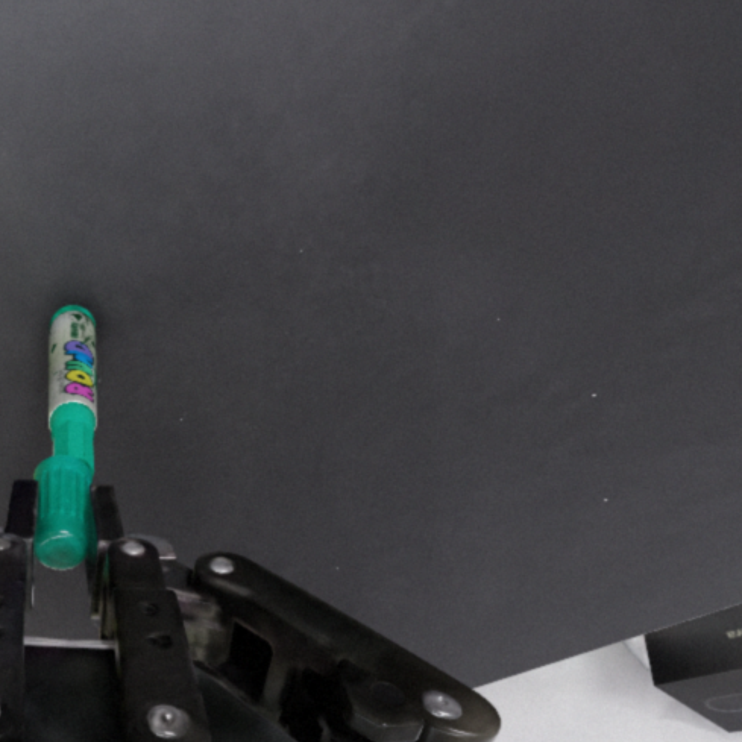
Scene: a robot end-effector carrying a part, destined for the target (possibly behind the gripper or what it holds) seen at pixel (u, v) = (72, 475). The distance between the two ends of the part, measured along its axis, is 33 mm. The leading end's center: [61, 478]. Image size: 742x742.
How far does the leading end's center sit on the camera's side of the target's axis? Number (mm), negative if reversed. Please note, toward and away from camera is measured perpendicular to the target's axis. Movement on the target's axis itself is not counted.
-1
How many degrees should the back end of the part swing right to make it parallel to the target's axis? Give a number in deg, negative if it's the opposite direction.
0
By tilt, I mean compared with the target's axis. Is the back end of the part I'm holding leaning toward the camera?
No.
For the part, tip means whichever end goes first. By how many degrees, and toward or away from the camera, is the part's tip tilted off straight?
2 degrees, toward the camera.
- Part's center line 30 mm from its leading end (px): [60, 546]
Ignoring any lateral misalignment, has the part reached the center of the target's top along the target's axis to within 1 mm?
Yes
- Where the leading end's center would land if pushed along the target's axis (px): [61, 476]
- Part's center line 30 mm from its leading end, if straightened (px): [60, 543]
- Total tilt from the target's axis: 2°
